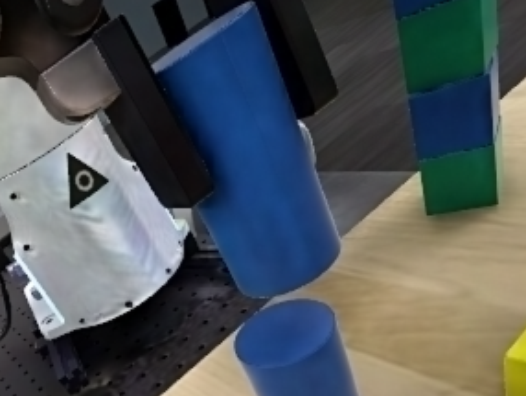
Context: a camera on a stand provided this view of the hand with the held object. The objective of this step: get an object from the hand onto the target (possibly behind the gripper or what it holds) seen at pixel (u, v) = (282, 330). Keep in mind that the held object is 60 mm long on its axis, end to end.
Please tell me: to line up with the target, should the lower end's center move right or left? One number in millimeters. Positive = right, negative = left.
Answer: -8
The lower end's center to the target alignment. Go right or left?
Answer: left
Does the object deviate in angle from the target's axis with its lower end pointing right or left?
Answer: right
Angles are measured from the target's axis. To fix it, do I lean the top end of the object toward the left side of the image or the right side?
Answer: Right side
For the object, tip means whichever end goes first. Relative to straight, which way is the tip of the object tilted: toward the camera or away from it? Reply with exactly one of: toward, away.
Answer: toward
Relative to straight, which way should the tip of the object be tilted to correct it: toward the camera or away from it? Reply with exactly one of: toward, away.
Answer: away
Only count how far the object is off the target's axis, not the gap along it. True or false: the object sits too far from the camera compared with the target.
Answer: True
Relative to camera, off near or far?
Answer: Far
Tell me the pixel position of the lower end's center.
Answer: (287, 264)
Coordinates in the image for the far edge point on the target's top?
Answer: (273, 303)
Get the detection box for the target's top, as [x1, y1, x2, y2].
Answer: [233, 297, 334, 366]
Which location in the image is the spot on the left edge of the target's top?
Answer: (233, 348)
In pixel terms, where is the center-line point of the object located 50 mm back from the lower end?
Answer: (209, 87)
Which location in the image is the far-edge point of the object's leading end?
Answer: (278, 243)
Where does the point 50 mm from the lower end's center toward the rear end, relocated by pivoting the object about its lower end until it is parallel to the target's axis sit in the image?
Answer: (222, 80)
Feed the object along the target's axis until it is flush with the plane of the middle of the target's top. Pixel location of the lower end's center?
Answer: (301, 305)
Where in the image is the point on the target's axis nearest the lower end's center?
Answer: (266, 290)
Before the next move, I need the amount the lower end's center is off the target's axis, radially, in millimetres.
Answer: 11 mm
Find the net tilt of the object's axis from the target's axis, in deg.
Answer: 4 deg
